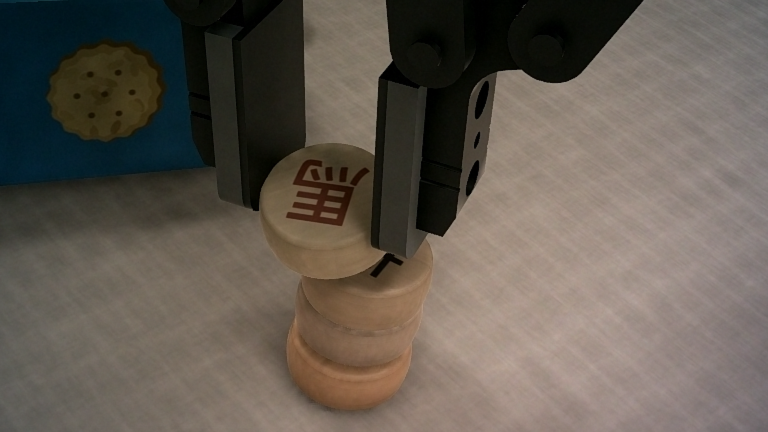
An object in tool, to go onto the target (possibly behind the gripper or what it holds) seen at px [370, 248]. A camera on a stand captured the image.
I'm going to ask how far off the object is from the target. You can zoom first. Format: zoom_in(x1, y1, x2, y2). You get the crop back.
zoom_in(160, 70, 520, 430)
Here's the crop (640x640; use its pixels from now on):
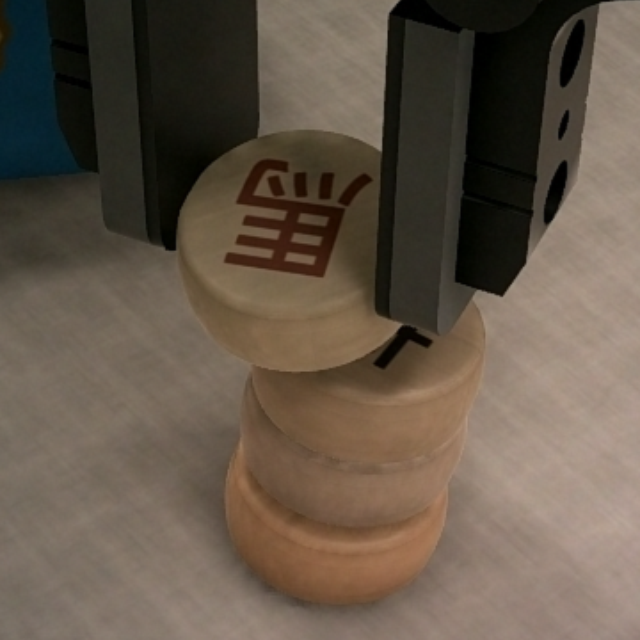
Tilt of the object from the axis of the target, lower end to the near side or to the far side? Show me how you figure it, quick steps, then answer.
Lower end at (306, 279)
10 mm back along its center line: (296, 219)
If it were straight, that would be at (318, 207)
The difference has a component of 12.9 px to the near side
At about 6.45 px/mm, that's 12.9 / 6.45 = 2.0 mm
Its top leans asin(2.0 / 10) = 12° that way, so its lower end points to the far side
Answer: far side
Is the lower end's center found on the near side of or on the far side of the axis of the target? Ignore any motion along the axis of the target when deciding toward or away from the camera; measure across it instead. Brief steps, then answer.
Lower end at (306, 279), target at (374, 316)
Gap along the axis ≈ 5.4 mm
Pushed straight on, it lands at (300, 317)
Its miss has a component of 13.6 px to the near side
Scale that way ≈ 6.44 px/mm
Offset = 13.6 / 6.44 = 2.1 mm
Answer: near side
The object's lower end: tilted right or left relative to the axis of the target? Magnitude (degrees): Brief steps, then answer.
Lower end at (306, 279)
10 mm back along its center line: (296, 219)
If it were straight, that would be at (318, 207)
The difference has a component of 19.0 px left
At about 9.96 px/mm, that's 19.0 / 9.96 = 1.9 mm
Its top leans asin(1.9 / 10) = 11° that way, so its lower end points right
Answer: right, 11°
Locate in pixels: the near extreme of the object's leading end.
(292, 376)
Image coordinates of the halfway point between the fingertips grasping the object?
(314, 182)
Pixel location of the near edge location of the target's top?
(361, 397)
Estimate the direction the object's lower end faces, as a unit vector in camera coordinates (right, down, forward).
[0.06, 0.61, 0.79]
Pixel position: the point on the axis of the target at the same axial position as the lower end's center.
(382, 279)
